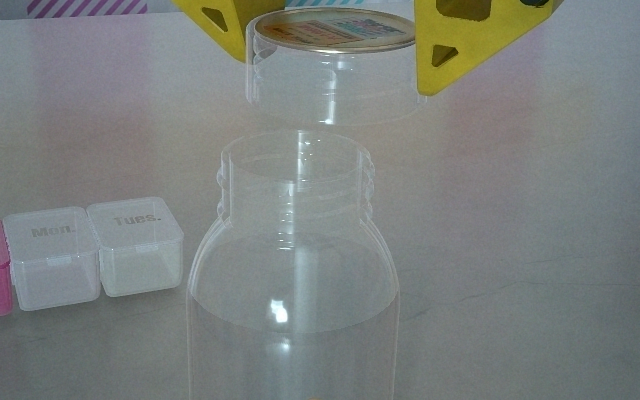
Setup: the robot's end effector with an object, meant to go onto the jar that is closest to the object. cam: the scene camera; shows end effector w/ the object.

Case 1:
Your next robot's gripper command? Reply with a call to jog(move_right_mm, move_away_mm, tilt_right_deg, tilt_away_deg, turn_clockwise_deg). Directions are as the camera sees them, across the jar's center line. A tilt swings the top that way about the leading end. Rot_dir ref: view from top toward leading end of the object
jog(-8.3, 1.4, 0, 0, 0)
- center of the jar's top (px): (296, 153)
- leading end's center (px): (336, 95)
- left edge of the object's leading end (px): (245, 93)
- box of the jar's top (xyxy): [221, 128, 371, 182]
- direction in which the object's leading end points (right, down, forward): [-0.03, 0.91, 0.41]
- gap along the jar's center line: 14.2 mm
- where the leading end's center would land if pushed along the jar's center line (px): (333, 157)
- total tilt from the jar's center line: 0°
